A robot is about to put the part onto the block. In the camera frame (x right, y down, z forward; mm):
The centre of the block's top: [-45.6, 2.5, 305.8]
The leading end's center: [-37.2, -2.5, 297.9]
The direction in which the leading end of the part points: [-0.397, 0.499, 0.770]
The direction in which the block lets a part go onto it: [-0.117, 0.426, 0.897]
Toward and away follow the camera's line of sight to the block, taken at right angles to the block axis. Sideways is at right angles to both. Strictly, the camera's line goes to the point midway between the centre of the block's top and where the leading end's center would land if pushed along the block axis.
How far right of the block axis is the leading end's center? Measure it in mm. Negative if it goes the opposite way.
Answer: 7.3
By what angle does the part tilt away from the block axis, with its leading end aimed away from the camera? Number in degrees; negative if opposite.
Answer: -6.0
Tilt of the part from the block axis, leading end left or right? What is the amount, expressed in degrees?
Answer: 17.2° left
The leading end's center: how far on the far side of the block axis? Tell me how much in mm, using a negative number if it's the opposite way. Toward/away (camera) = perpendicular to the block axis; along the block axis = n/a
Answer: 0.6
